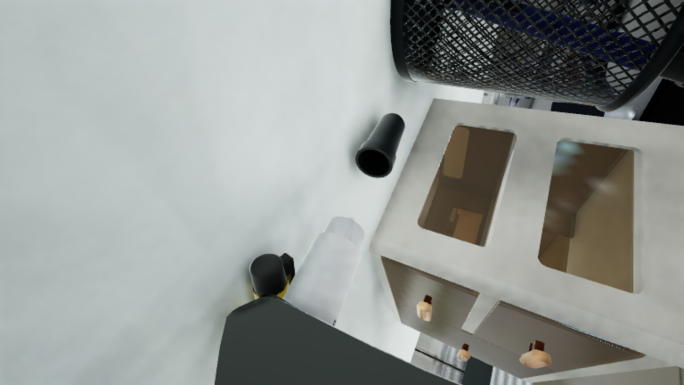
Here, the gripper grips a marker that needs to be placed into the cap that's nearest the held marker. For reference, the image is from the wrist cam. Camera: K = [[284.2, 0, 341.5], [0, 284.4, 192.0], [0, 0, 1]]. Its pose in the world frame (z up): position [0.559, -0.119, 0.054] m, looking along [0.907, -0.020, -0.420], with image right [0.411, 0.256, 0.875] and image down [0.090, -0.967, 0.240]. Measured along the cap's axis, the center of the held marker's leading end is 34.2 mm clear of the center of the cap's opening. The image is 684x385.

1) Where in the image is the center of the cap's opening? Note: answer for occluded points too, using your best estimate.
(373, 163)

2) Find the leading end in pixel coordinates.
(352, 218)

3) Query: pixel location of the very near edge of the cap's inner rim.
(379, 151)

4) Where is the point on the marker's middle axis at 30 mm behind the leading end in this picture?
(315, 300)

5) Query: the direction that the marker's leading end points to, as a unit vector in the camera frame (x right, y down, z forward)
[0.36, -0.68, 0.64]

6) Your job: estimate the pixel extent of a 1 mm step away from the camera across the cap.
1.7

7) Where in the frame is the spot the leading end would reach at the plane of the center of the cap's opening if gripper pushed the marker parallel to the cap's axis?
(380, 157)

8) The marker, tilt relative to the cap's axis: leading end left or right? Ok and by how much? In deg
Left, 1°

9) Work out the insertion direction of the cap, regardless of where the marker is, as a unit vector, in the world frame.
[0.67, 0.74, -0.11]

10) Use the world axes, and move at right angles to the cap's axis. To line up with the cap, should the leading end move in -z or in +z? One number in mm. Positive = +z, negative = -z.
-3.2

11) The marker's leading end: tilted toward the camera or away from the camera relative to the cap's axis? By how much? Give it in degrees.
0°

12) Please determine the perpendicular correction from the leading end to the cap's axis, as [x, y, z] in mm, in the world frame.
[2.3, -2.6, -3.2]

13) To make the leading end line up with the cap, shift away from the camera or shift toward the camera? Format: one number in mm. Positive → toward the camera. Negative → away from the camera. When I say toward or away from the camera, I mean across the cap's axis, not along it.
-4.4

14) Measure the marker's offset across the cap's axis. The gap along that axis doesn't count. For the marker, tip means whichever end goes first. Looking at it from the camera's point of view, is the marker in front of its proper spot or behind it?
front

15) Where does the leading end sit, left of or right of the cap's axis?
Right

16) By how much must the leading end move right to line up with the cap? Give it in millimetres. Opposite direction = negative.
-1.6

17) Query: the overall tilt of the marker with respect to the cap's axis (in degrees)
1°
